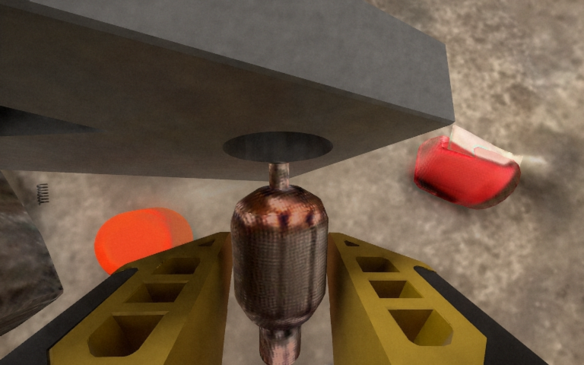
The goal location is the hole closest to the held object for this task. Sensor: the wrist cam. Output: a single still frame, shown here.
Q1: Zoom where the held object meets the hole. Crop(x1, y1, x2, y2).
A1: crop(110, 35, 440, 365)
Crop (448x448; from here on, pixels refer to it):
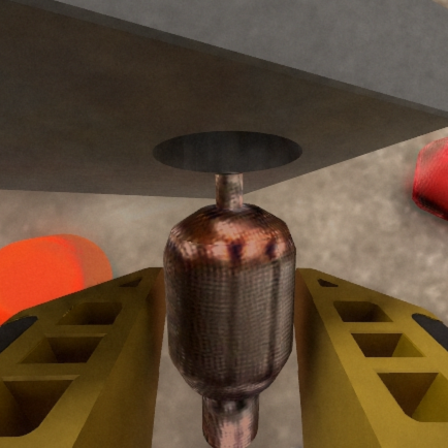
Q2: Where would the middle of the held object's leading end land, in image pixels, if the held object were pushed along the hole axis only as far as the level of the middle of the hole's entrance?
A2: (228, 164)
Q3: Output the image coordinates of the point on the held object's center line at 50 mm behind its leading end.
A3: (229, 347)
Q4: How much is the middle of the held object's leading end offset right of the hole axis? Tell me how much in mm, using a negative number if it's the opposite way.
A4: +0.1
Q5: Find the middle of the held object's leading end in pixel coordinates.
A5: (229, 172)
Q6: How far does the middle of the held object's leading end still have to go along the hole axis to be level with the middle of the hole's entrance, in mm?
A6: 2.3 mm
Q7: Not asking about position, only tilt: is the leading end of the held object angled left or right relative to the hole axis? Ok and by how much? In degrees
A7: right, 1°
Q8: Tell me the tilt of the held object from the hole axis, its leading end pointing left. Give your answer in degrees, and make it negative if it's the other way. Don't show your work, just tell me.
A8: -1
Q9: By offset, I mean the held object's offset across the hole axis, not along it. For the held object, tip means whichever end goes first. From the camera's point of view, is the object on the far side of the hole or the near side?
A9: The far side
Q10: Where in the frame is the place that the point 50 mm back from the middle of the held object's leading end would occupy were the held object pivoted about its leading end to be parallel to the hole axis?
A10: (233, 385)
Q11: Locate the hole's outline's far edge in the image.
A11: (228, 173)
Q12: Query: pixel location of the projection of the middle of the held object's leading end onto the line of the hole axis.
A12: (228, 166)
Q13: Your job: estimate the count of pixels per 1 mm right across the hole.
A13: 4.3
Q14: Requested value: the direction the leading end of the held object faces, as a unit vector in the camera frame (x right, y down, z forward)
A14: [0.01, -0.98, -0.21]
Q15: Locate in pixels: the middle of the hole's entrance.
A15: (228, 156)
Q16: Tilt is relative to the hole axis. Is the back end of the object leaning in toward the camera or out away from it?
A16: away
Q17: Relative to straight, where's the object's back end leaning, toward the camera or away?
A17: It's leaning away from the camera.
